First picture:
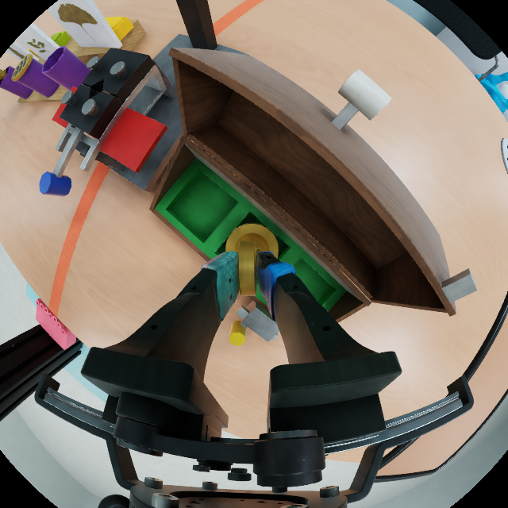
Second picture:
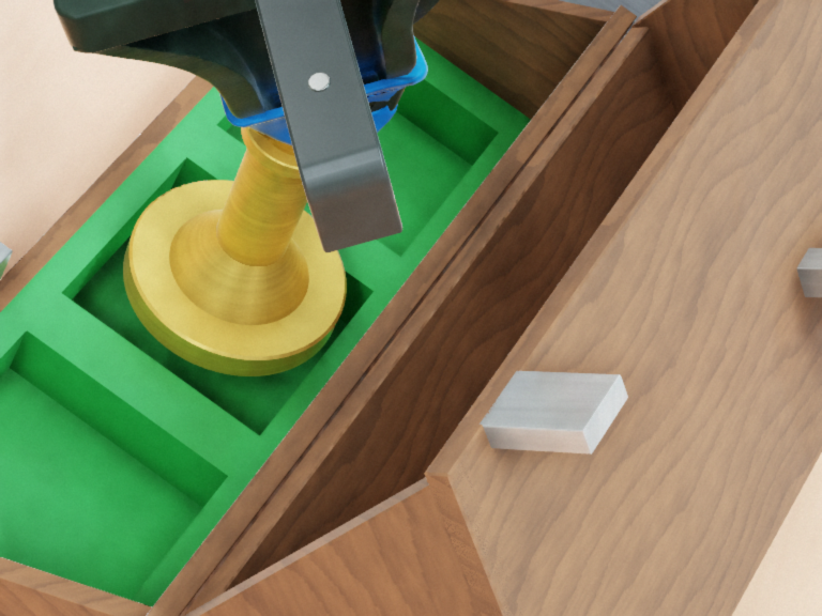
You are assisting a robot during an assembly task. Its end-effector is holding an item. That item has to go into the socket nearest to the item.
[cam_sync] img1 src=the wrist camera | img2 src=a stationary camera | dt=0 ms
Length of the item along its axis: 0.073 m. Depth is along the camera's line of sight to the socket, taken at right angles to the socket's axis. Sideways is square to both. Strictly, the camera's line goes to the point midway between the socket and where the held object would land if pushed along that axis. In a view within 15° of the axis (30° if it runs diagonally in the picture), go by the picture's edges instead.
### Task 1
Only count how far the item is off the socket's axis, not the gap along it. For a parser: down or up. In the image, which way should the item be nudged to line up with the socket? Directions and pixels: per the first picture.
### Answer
down
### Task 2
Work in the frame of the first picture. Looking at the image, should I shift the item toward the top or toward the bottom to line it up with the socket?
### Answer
Shift it toward the bottom of the image.
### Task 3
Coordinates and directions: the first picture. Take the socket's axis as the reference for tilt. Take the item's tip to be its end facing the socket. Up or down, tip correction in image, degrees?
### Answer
Down 4.2°
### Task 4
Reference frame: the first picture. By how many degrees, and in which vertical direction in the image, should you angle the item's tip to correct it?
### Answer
4.2° down
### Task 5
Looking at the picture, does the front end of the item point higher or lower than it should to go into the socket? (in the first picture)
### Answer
higher
